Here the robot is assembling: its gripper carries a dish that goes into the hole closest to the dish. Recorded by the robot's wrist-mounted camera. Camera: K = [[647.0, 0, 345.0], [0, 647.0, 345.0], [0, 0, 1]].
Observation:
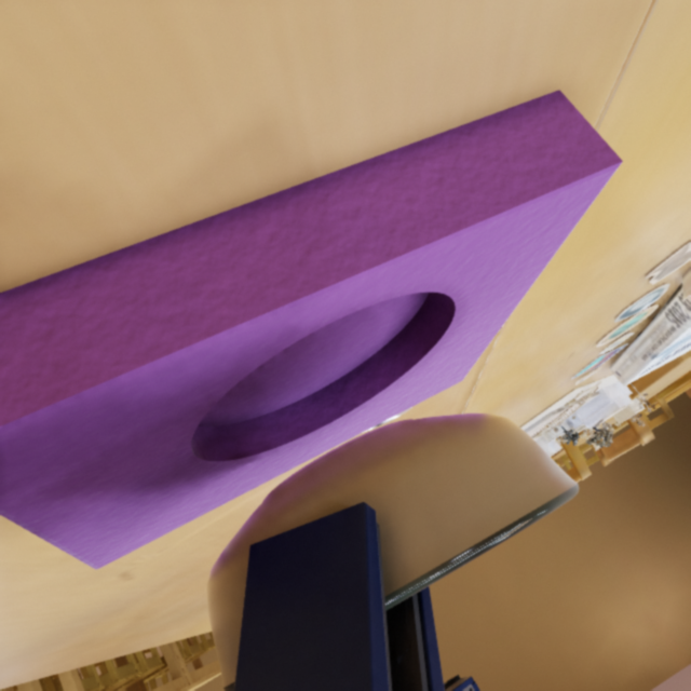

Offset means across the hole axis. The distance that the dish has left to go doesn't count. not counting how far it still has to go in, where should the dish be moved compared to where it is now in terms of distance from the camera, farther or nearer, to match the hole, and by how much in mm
farther, 14.2 mm
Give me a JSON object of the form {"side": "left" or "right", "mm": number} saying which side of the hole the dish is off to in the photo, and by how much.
{"side": "left", "mm": 8.3}
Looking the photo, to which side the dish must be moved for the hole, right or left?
Right
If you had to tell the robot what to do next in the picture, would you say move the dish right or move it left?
I'd say move it right.
